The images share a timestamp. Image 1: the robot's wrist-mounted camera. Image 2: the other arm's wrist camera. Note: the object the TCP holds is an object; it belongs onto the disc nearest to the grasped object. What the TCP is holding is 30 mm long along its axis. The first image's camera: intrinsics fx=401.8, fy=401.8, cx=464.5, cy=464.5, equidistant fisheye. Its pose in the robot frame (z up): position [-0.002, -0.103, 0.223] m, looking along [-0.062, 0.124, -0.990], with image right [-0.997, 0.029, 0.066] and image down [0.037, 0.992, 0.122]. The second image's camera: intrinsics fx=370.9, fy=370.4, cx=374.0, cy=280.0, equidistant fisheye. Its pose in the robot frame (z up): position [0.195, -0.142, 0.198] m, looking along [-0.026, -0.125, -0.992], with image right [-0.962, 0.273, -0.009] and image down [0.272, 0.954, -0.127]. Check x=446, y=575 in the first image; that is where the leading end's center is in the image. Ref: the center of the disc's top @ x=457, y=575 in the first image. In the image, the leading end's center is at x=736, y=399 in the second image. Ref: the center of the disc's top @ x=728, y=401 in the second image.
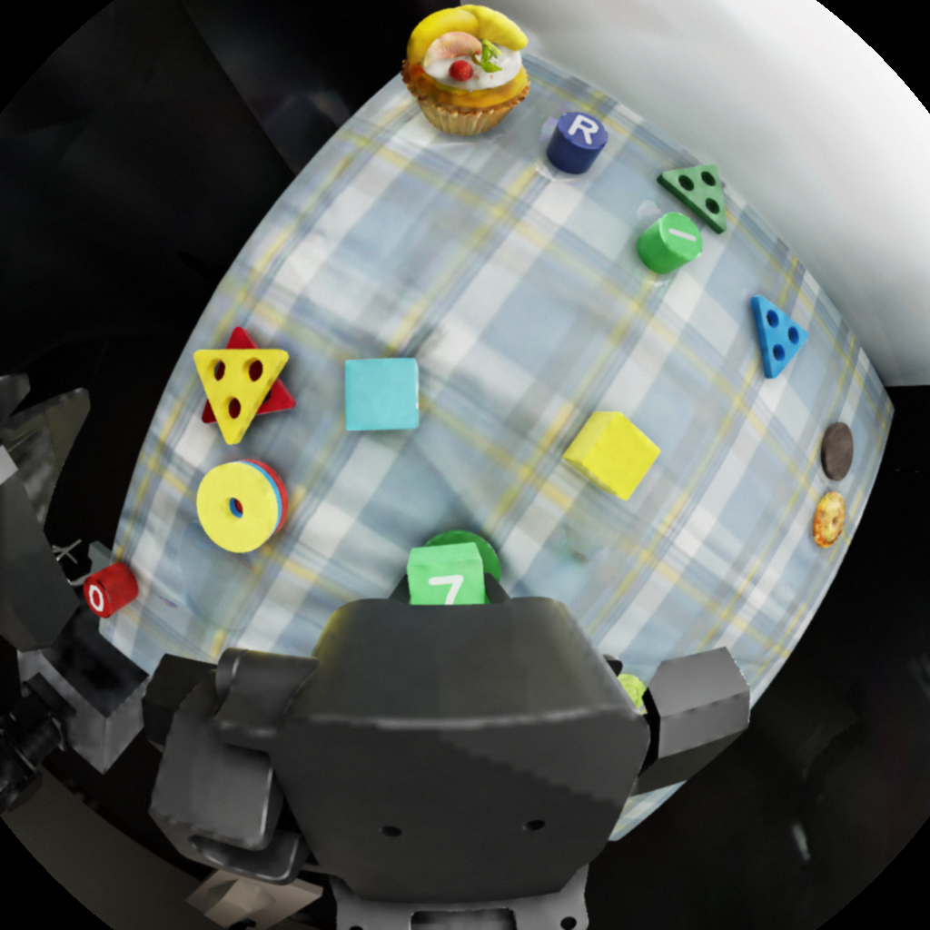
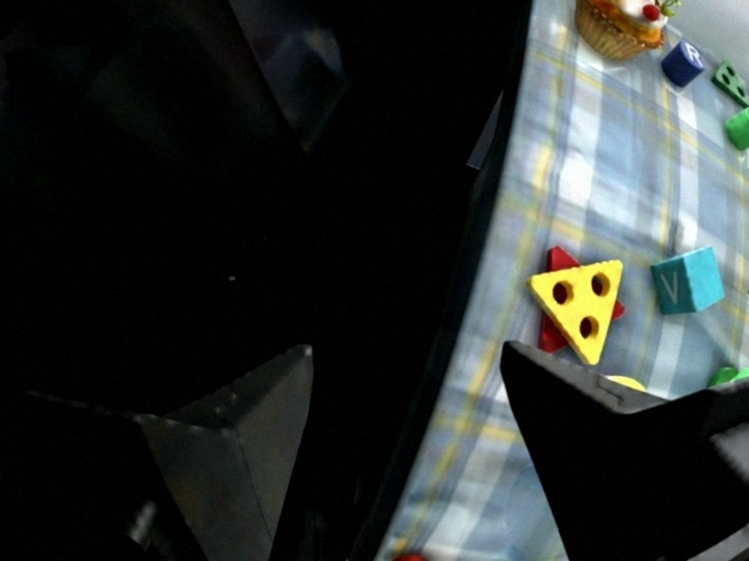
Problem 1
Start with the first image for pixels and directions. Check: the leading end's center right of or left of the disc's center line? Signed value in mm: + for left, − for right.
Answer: 5

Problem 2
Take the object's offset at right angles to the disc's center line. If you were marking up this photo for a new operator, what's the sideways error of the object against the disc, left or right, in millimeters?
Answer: Left, 5 mm

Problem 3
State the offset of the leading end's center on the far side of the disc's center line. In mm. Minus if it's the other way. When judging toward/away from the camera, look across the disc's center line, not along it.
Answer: -6

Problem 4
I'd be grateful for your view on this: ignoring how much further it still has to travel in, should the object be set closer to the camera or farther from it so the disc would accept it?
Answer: farther

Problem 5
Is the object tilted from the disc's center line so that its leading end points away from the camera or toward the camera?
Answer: Away

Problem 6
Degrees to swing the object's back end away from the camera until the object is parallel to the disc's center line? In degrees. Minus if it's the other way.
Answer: 5

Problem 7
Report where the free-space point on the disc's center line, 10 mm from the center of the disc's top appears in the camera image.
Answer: x=458, y=583

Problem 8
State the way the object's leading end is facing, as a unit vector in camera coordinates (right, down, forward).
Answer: [-0.06, -0.04, 1.00]

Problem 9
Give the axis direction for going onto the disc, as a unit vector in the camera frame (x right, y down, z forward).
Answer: [-0.07, -0.12, 0.99]

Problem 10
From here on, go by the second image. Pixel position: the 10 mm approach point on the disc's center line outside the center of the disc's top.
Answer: x=739, y=403

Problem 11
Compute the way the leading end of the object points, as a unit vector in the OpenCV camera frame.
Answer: [0.03, 0.20, 0.98]

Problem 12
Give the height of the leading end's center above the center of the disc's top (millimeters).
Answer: 12 mm

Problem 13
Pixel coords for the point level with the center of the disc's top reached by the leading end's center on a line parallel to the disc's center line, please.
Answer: x=723, y=397

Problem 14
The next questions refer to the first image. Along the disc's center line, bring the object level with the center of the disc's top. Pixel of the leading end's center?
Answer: x=445, y=565

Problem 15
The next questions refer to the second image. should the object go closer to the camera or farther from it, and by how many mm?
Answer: farther from the camera, 8 mm

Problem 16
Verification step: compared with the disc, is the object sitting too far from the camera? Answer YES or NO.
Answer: NO
